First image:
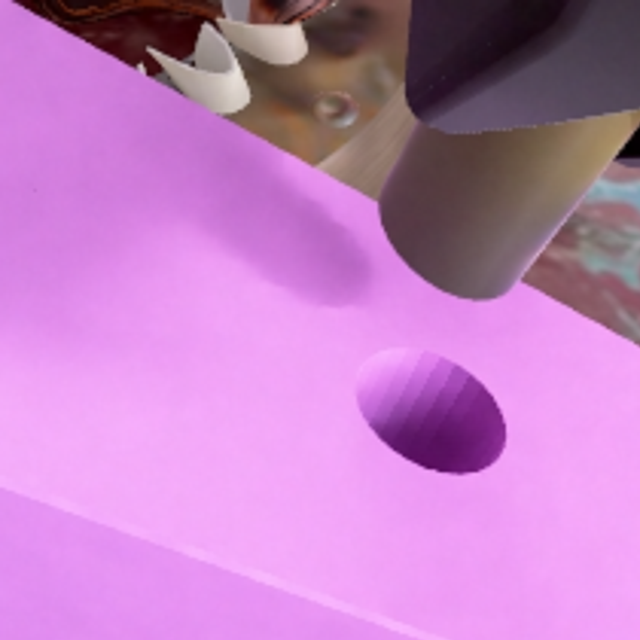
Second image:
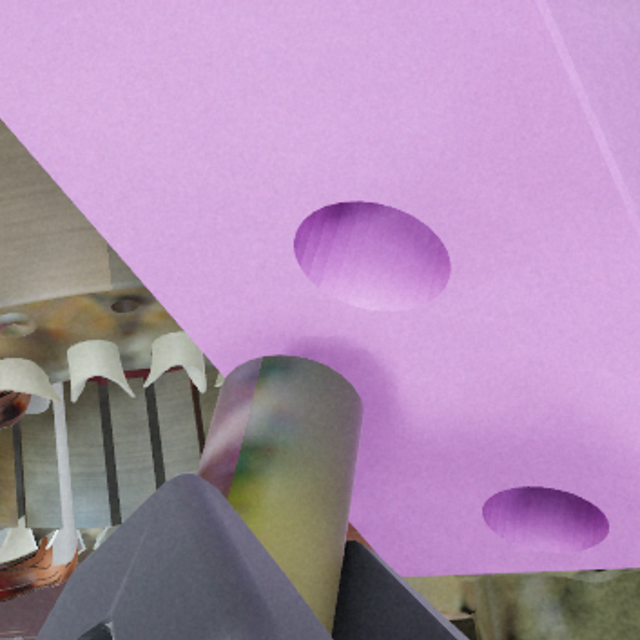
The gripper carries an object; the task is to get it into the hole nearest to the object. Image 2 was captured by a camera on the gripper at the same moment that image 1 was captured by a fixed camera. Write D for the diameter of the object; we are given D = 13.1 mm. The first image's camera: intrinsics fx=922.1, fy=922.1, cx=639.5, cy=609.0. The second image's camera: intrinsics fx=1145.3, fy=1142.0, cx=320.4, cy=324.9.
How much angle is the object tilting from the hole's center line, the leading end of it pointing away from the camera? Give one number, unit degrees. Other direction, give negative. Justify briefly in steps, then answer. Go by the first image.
If it were straight, the object would be seen about 57° from end-on
It's seen about 49° from end-on
Its rear end leans 57 - 49 = 8° closer to the camera, so its leading end points farther from the camera
Answer: 8
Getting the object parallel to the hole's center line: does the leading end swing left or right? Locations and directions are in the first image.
Right
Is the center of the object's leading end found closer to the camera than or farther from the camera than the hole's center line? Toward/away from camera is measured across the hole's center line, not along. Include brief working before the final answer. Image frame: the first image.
The first image: leading end at (452, 235), hole at (434, 409)
The second image: leading end at (291, 405), hole at (371, 259)
Let g be the gap along the axis, d the offset away from the first image's camera, and s the offset to the right in the first image
s ≈ -5.6 mm
In the first image it looks 13.5 mm out along the axis: 0.74 g + 0.68 d + 0.03 s = 13.5
In the second image it looks -3.4 mm across the axis (right is positive): -0.86 d - 0.5 s = -3.4
Solving: g = 11.8 mm, d = 7.2 mm
Answer: Farther
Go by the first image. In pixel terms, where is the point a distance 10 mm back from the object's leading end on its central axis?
(506, 151)
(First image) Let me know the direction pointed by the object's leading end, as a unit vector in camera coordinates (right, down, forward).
[-0.57, 0.35, 0.74]
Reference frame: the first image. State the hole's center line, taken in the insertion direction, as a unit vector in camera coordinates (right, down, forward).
[-0.52, 0.49, 0.70]
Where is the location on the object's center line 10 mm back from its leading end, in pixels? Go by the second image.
(273, 492)
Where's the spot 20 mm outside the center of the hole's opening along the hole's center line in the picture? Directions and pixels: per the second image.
(321, 441)
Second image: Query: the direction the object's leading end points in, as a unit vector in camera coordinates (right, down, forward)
[0.14, -0.69, 0.71]
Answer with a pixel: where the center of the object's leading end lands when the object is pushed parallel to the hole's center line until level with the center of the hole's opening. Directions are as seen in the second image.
(321, 305)
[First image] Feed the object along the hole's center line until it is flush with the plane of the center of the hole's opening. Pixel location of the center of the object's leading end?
(403, 332)
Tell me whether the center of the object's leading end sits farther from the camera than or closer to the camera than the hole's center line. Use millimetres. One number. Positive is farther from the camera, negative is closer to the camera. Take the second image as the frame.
8.5
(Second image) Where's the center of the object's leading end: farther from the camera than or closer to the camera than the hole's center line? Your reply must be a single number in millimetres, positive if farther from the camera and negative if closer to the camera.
8.5
